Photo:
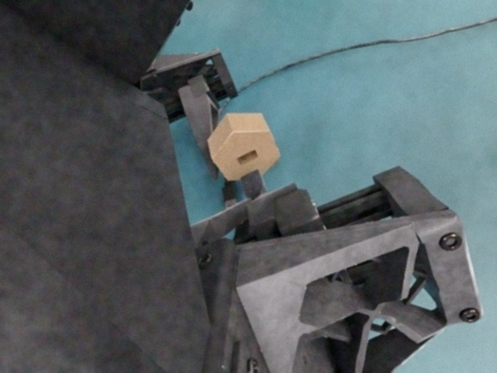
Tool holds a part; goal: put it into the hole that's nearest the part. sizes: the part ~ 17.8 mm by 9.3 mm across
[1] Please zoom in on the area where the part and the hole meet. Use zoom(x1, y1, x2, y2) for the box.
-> zoom(190, 110, 290, 210)
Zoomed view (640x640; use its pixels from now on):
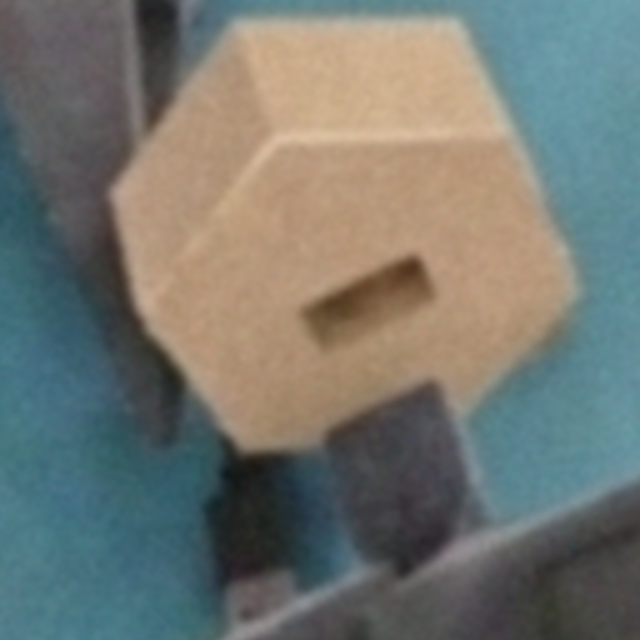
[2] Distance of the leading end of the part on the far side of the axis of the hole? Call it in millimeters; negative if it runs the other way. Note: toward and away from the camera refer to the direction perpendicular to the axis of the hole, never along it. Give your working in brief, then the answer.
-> Leading end at [390, 425], hole at [369, 304]
Gap along the axis ≈ 21.5 mm
Pushed straight in, it lands at [352, 319]
Its miss has a component of 8.5 px farther from the camera
Scale that way ≈ 5.32 px/mm
Offset = 8.5 / 5.32 = 1.6 mm
Final answer: 1.6
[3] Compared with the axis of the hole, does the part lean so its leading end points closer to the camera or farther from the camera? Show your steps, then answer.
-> Leading end at [390, 425]
20 mm back along its center line: [420, 523]
If it were straight, that would be at [429, 537]
The difference has a component of 15.3 px closer to the camera
At about 5.21 px/mm, that's 15.3 / 5.21 = 2.9 mm
Its rear end leans asin(2.9 / 20) = 8° that way, so its leading end points farther from the camera
Final answer: Farther
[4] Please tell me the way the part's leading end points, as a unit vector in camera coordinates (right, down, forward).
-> [-0.18, -0.62, 0.76]
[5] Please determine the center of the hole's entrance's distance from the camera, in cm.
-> 23.0 cm
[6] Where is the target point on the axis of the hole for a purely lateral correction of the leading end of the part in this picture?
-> [408, 410]
